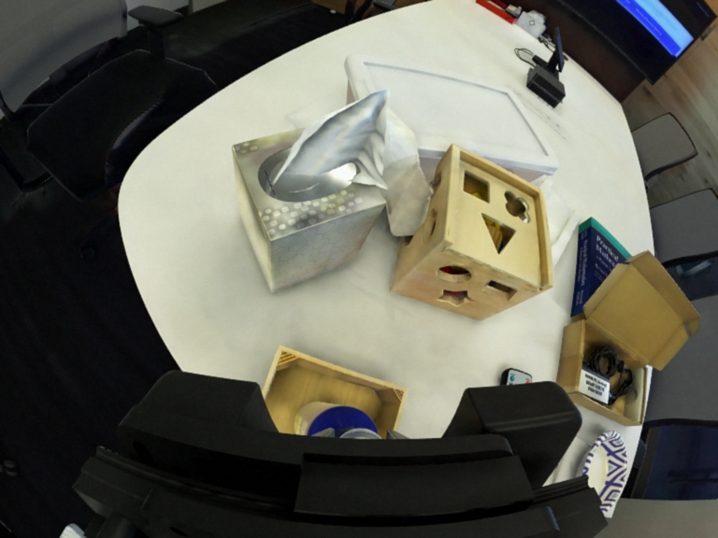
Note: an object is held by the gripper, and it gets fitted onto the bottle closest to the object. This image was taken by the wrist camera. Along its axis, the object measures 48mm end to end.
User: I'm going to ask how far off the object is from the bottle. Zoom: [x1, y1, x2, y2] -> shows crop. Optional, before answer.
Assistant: [310, 400, 410, 500]
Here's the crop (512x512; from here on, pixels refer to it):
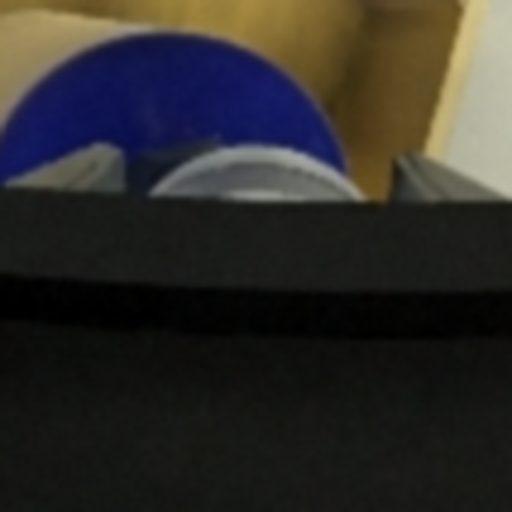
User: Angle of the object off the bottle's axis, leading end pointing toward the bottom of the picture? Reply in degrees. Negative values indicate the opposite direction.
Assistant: 0
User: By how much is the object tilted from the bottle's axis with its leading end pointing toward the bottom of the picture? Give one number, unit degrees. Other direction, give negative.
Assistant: 0
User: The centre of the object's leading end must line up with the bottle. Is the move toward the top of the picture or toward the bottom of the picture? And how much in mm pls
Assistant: Up, 0.6 mm
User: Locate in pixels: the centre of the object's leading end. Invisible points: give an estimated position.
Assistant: [255, 274]
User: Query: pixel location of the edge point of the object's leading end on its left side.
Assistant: [119, 272]
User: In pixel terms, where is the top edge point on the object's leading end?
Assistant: [255, 145]
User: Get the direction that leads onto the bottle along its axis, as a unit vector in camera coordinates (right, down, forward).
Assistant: [-0.26, 0.38, 0.89]
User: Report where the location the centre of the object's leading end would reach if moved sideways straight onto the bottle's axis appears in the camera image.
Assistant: [254, 268]
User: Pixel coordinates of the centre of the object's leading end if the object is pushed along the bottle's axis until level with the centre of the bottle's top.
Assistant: [216, 249]
